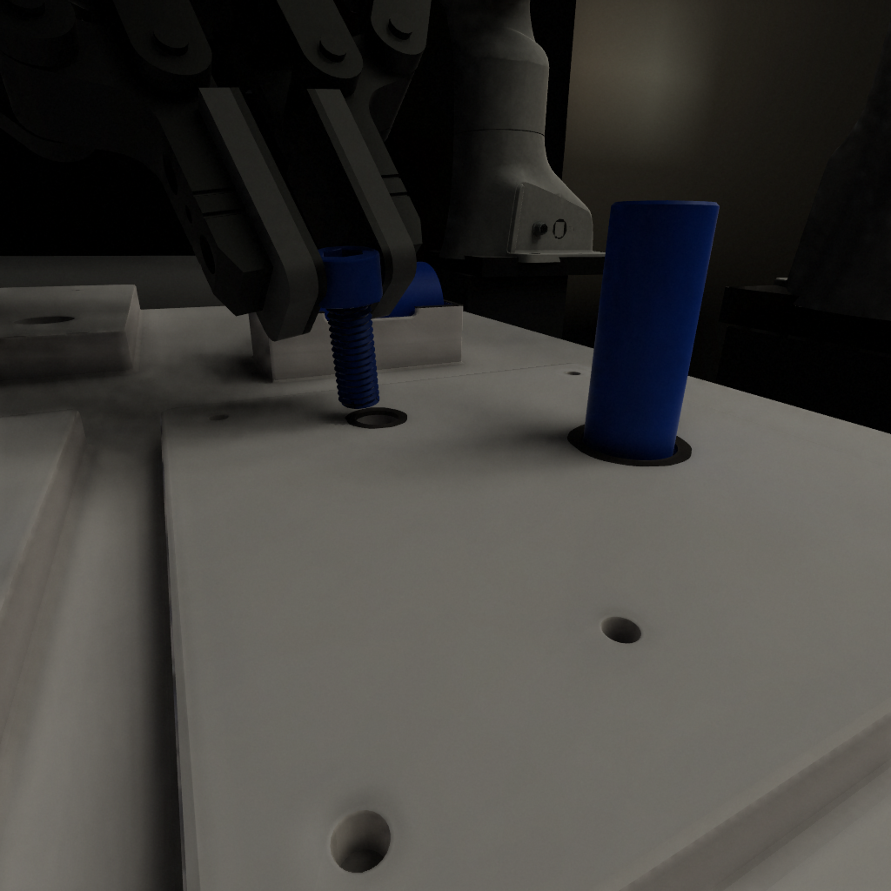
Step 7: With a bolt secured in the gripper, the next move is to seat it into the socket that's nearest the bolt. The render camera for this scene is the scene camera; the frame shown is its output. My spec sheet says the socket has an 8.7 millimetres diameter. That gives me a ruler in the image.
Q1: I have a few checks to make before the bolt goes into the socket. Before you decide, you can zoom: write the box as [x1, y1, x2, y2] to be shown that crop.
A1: [240, 240, 460, 460]
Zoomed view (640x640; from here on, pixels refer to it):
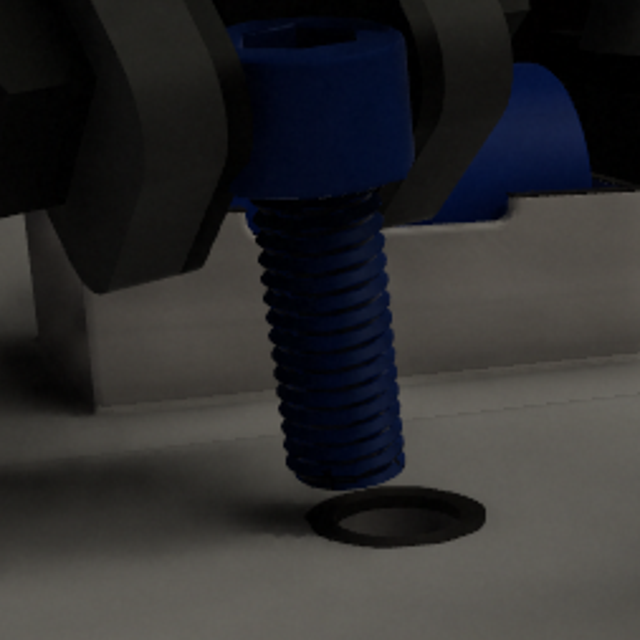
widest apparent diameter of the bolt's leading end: 119 px
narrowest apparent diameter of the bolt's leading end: 51 px
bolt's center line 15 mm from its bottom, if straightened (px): [336, 245]
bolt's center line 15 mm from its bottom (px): [322, 254]
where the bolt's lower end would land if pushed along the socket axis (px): [349, 516]
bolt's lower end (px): [346, 464]
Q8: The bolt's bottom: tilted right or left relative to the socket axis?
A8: right
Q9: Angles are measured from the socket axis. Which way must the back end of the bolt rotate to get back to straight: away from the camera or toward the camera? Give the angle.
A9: Away from the camera, 9°
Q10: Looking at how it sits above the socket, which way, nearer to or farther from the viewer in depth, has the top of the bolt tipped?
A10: Toward the viewer
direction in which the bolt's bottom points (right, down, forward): [0.02, 0.86, 0.52]
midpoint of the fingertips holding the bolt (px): [256, 92]
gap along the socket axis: 4 mm
